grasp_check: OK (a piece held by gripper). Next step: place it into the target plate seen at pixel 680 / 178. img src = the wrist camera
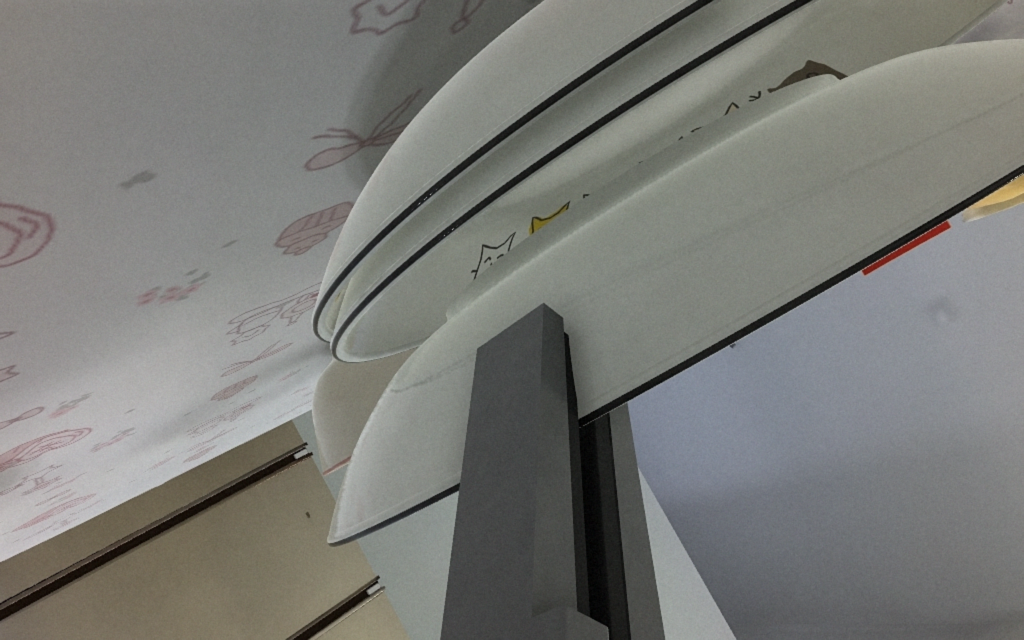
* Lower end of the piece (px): (634, 210)
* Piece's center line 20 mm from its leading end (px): (675, 278)
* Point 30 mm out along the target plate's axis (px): (737, 275)
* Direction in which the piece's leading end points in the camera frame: [-0.50, -0.86, 0.09]
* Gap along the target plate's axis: 3.0 mm
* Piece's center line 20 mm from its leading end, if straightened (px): (674, 279)
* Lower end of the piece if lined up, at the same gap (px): (685, 187)
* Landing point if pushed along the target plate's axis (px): (628, 200)

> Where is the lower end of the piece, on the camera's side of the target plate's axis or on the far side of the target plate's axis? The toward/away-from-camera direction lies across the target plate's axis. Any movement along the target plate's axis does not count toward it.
Camera's side

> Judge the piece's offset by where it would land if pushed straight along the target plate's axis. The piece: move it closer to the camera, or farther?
Farther

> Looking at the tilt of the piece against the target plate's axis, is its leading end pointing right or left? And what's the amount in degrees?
1 degree left

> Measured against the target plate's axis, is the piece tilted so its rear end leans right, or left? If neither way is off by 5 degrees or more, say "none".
none

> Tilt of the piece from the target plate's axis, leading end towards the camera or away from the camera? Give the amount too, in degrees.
0 degrees

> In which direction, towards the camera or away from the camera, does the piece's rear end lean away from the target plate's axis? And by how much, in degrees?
0 degrees
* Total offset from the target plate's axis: 21.2 mm
